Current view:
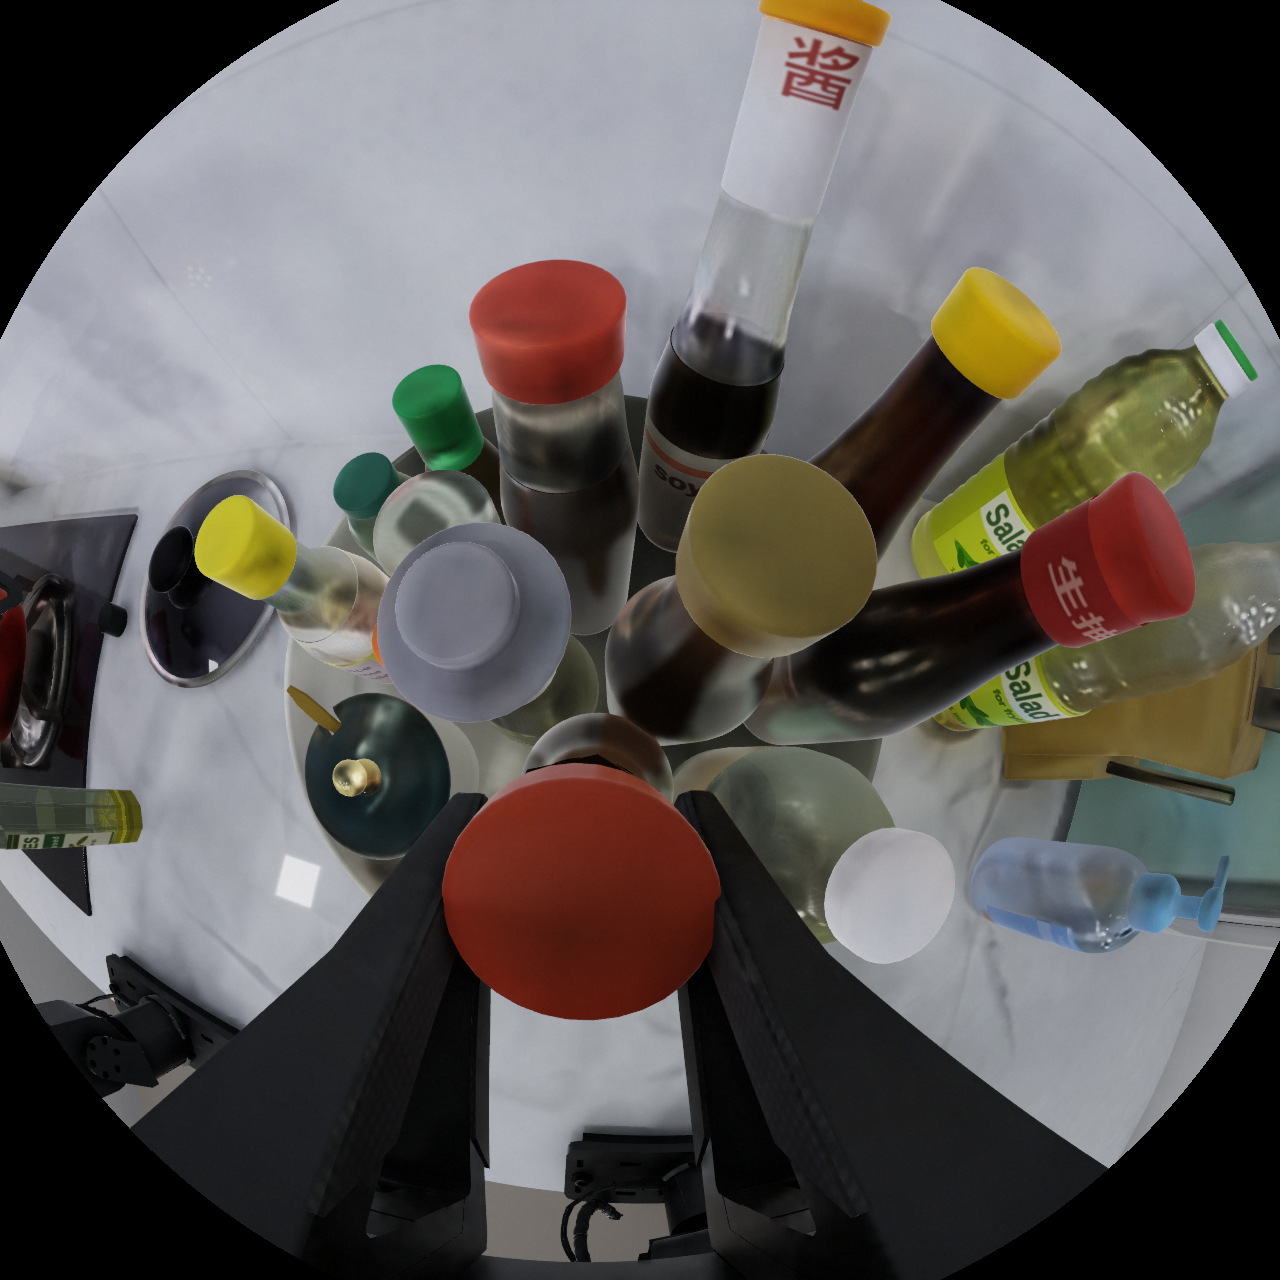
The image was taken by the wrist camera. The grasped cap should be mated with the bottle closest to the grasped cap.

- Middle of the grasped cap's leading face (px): [581, 871]
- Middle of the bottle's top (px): [583, 845]
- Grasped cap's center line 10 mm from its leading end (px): [582, 902]
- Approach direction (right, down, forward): [-0.06, 0.23, 0.97]
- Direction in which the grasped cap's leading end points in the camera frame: [-0.13, 0.11, 0.99]
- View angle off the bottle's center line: 12°
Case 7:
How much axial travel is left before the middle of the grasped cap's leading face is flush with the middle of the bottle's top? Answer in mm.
Can't tell exactly from nearly end-on: roughly 0 to 5 mm. A side view would help.
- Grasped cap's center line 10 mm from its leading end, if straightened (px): [576, 892]
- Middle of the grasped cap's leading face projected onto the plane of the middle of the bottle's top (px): [582, 868]
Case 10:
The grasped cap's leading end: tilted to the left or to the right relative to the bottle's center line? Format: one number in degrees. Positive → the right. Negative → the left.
-4
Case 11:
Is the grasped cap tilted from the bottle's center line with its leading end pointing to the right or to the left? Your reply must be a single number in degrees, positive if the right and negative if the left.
-4
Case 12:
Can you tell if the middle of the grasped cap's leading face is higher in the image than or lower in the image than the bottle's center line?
Lower
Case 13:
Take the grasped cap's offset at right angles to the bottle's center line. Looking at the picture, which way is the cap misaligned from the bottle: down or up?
Down
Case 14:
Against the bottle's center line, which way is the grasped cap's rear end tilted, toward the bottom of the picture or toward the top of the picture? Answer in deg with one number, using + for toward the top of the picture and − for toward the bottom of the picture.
-7
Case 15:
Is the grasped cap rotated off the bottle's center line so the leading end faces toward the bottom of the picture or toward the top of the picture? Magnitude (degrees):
Up, 7°
